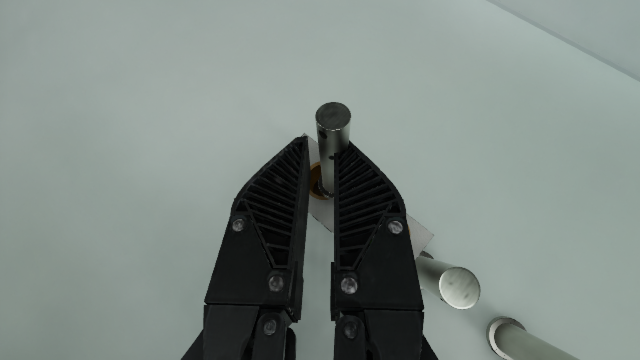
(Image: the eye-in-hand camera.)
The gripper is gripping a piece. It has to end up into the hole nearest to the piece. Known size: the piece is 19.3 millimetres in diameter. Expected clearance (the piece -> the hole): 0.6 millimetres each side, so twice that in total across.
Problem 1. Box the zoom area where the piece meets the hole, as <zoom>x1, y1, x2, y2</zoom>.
<zoom>290, 110, 410, 230</zoom>
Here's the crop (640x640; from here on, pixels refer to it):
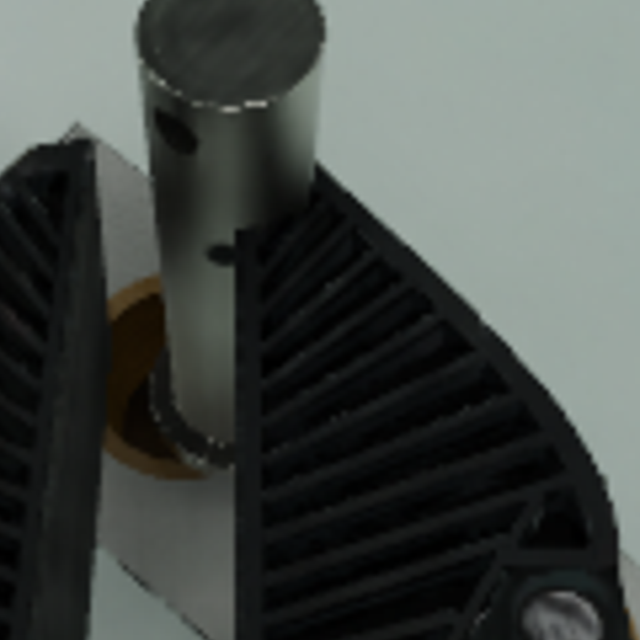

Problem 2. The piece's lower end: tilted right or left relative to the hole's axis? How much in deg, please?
Left, 0.4°

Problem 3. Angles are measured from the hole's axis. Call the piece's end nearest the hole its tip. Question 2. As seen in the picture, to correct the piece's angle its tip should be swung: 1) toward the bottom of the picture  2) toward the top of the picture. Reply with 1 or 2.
2

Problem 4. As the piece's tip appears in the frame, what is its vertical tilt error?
Tip tilted down

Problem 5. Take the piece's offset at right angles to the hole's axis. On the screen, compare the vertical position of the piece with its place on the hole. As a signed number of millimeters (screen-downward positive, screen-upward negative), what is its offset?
+4 mm

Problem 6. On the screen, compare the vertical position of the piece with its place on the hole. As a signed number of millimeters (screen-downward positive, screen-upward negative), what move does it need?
-4 mm
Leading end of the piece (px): (234, 398)
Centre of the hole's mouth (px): (180, 374)
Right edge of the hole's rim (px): (268, 373)

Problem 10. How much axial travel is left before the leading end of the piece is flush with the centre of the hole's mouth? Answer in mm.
Unclear from nearly end-on: probably 0 to 15 mm. A look from the side would help.
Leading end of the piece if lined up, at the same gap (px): (178, 367)
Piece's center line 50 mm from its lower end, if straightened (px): (228, 277)
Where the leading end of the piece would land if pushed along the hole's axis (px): (234, 404)
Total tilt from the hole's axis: 13.2°
